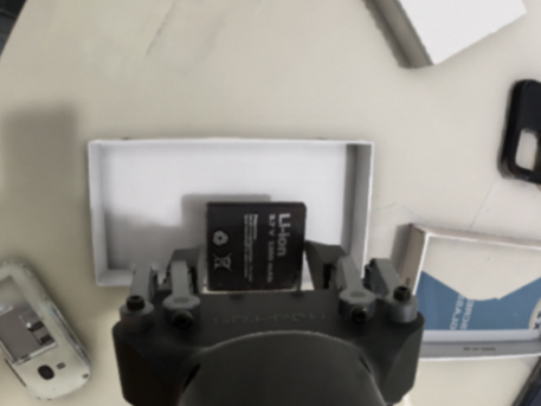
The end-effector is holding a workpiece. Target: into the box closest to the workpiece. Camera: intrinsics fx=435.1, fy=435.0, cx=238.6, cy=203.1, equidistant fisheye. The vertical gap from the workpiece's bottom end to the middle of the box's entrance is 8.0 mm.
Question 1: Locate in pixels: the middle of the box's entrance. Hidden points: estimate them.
(232, 215)
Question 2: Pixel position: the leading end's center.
(254, 245)
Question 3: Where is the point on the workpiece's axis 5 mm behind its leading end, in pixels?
(254, 249)
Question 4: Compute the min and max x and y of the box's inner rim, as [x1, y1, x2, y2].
[89, 143, 371, 283]
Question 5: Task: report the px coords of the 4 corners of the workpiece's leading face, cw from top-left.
(205, 200), (305, 201), (299, 287), (206, 286)
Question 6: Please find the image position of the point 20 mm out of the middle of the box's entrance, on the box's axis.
(233, 224)
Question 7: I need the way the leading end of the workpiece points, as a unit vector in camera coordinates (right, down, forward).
[-0.01, -0.30, 0.95]
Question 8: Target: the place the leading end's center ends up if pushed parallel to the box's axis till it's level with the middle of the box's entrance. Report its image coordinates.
(253, 241)
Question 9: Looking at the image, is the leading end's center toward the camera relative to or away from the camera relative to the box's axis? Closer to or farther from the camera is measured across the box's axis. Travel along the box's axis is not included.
Away
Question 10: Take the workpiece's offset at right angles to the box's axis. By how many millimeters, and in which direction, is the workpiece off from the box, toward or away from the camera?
17.7 mm away from the camera
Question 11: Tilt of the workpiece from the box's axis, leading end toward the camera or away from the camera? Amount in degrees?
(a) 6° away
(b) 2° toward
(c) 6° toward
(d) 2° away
c
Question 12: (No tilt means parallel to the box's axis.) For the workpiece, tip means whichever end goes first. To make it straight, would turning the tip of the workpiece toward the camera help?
No
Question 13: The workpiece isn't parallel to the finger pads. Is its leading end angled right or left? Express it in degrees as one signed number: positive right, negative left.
0
